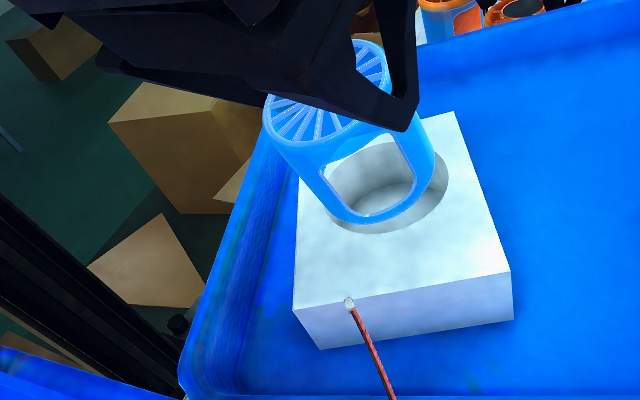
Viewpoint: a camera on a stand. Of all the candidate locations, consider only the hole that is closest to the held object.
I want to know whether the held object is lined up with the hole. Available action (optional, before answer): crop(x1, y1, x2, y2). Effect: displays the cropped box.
crop(240, 70, 530, 360)
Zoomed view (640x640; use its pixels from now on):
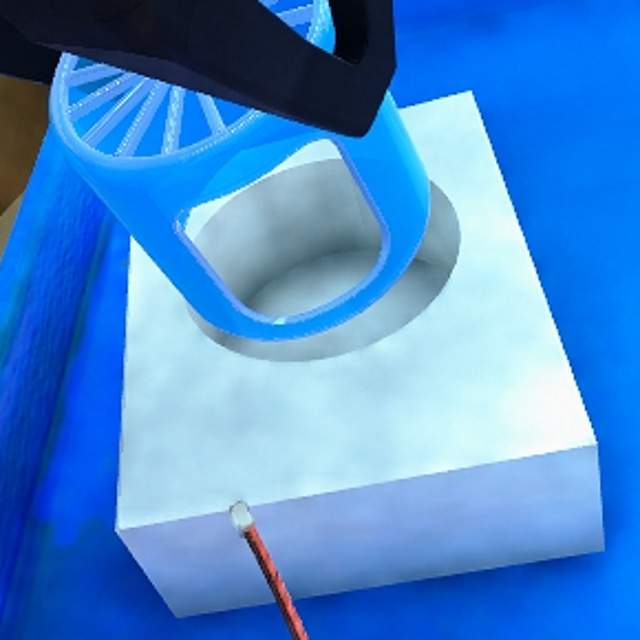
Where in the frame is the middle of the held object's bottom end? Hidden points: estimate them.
[296, 221]
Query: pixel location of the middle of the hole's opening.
[315, 251]
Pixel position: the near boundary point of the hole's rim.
[349, 353]
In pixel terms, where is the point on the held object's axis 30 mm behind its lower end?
[239, 133]
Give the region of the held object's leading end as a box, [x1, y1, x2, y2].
[176, 114, 431, 340]
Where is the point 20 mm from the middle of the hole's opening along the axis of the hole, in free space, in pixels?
[293, 183]
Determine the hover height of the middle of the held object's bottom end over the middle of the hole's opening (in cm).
1.19 cm
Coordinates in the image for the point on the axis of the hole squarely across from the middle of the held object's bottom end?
[302, 211]
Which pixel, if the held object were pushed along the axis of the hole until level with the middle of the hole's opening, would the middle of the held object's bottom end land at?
[309, 261]
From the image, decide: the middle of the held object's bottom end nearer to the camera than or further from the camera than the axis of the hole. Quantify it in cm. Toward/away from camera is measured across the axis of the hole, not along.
Nearer, 0.24 cm
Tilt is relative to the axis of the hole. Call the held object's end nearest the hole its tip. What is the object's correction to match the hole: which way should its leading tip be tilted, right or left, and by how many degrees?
Left, 9 degrees
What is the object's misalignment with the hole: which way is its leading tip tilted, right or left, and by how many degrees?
Right, 9 degrees
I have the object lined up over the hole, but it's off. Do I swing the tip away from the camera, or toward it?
Toward the camera.
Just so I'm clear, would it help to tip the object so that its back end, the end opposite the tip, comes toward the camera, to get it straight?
No
